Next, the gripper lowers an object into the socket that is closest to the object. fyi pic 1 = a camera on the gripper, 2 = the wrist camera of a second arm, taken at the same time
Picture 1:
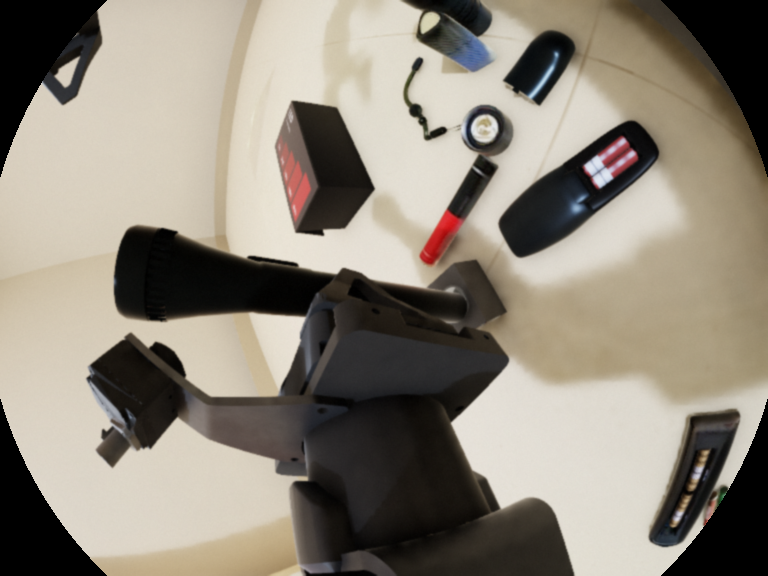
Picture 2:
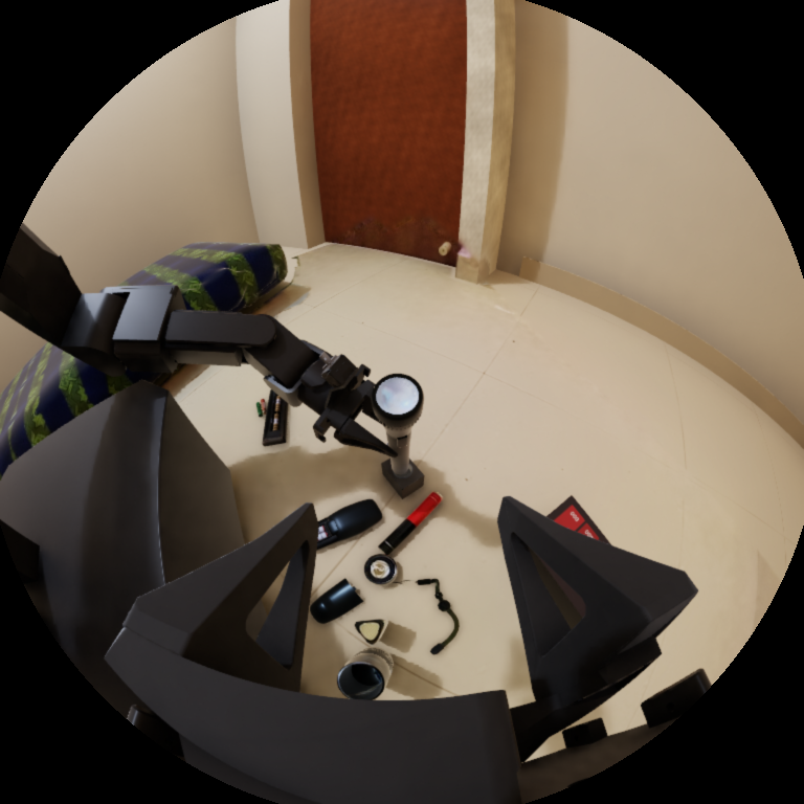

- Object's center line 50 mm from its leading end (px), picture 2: (399, 458)
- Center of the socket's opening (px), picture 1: (454, 302)

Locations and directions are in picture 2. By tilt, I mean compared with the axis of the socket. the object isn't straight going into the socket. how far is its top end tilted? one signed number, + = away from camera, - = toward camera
-15°

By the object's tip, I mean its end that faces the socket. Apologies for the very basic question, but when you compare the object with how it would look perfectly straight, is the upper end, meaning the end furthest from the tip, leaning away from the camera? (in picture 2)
No
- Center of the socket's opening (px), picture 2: (402, 469)
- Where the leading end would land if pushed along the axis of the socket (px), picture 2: (400, 467)
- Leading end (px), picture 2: (400, 466)
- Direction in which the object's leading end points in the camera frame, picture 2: [0.00, 0.46, 0.89]
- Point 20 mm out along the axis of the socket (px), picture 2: (402, 463)

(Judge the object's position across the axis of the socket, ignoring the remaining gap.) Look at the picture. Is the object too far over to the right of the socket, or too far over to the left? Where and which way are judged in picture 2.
left

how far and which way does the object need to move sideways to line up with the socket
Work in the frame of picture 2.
4 mm right
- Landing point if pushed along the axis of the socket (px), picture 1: (457, 307)
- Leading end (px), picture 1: (455, 307)
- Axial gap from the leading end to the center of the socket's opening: 4 mm

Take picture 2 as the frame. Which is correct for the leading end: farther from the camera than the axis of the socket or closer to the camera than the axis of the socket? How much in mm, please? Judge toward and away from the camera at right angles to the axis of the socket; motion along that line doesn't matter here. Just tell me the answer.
Farther, 4 mm

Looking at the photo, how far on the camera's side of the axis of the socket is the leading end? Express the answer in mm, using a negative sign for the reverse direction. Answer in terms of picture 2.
-4
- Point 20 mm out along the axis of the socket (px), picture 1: (440, 307)

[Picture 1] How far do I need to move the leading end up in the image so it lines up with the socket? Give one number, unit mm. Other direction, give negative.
5

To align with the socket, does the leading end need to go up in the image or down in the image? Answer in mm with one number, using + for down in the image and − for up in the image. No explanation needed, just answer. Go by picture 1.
-5
